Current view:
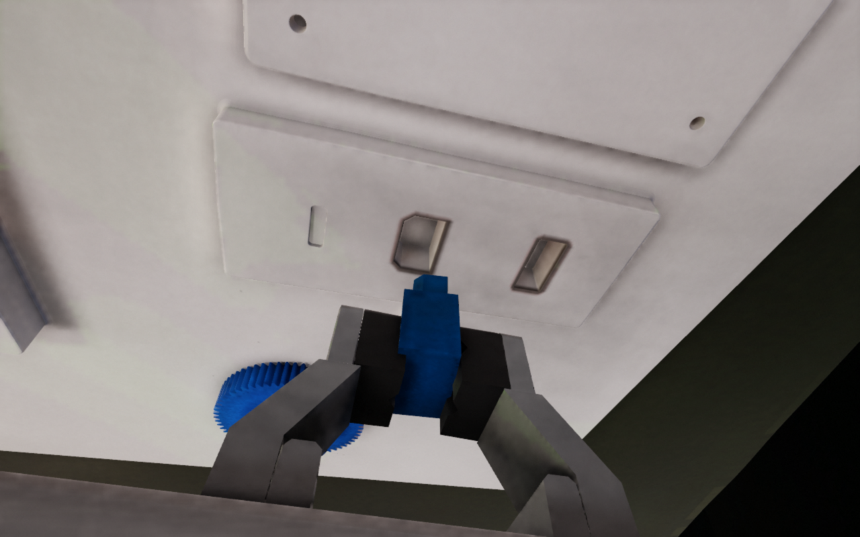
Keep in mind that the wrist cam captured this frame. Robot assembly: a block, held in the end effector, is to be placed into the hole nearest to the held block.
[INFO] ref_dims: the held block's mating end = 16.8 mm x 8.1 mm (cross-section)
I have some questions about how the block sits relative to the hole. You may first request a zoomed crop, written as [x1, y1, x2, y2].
[290, 120, 570, 400]
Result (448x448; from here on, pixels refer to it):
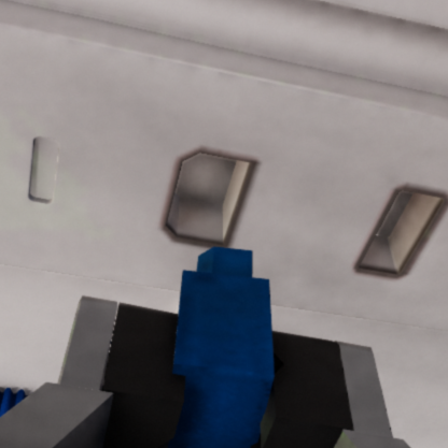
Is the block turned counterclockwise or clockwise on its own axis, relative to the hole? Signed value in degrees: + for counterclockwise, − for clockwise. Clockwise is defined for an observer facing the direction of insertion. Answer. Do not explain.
+6
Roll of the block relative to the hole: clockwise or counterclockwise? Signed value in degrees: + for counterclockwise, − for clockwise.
+6
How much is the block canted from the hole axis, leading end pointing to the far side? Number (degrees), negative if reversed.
+6
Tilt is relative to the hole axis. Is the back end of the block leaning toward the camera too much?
Yes
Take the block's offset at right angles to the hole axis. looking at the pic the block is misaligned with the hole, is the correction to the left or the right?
to the left
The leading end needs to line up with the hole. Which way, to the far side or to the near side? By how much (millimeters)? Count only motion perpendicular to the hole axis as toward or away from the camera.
far side, 0.6 mm
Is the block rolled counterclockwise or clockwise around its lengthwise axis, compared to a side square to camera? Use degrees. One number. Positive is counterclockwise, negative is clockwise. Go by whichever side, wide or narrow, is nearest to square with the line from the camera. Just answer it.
-6
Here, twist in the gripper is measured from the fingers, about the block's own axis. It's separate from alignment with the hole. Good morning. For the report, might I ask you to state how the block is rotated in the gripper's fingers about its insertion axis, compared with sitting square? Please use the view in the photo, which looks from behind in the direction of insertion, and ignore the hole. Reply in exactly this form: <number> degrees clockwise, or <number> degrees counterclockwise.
5 degrees counterclockwise
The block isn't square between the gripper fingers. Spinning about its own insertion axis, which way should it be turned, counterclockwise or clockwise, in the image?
clockwise
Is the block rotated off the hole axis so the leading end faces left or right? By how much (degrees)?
right, 2°
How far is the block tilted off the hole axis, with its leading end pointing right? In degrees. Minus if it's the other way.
+2
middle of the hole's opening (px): (205, 201)
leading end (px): (219, 289)
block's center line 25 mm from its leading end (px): (214, 418)
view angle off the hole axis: 40°
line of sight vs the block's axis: 41°
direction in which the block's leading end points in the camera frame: [0.02, -0.60, 0.80]
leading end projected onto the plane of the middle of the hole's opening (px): (216, 198)
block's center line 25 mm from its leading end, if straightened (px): (222, 431)
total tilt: 7°
